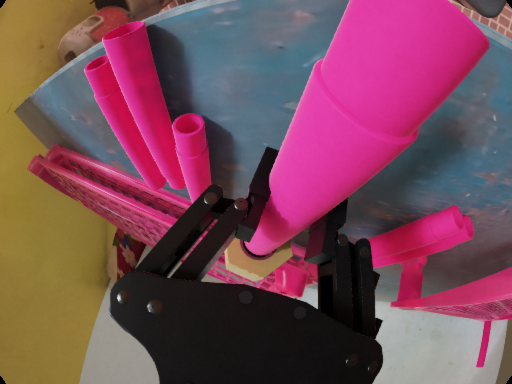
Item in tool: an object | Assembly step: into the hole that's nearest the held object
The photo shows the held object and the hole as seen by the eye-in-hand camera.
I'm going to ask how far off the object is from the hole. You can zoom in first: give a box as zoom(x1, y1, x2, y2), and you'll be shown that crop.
zoom(220, 190, 320, 290)
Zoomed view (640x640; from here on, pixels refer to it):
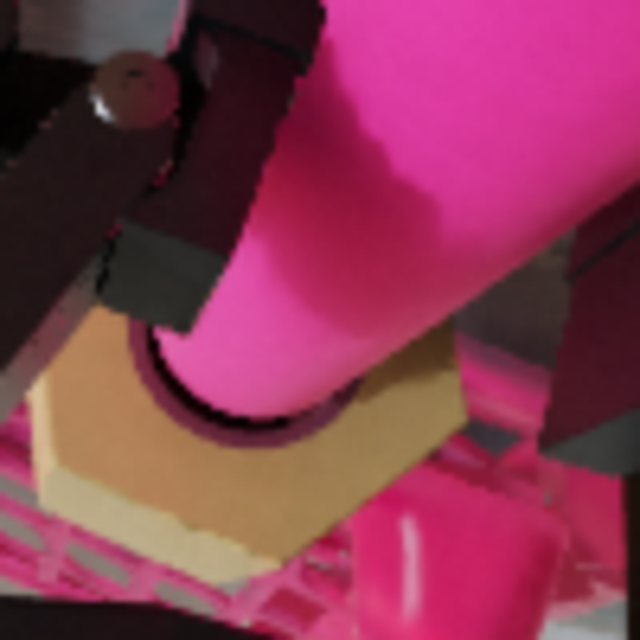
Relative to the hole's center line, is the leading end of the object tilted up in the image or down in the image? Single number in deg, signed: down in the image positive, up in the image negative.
-2.0
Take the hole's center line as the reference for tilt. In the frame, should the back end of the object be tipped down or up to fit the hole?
up
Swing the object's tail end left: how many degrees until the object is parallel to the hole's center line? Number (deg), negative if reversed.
-1.1
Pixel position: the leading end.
(259, 313)
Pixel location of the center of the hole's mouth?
(252, 326)
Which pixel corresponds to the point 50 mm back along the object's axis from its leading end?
(350, 204)
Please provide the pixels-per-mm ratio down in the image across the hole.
7.8
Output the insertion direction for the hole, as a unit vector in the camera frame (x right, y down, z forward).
[-0.16, 0.43, 0.89]
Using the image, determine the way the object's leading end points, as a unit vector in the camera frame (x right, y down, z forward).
[-0.14, 0.40, 0.91]
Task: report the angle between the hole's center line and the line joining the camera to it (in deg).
16.1 degrees
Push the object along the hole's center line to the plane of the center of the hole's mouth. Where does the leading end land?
(253, 321)
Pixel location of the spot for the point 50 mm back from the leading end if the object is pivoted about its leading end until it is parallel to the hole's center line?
(360, 185)
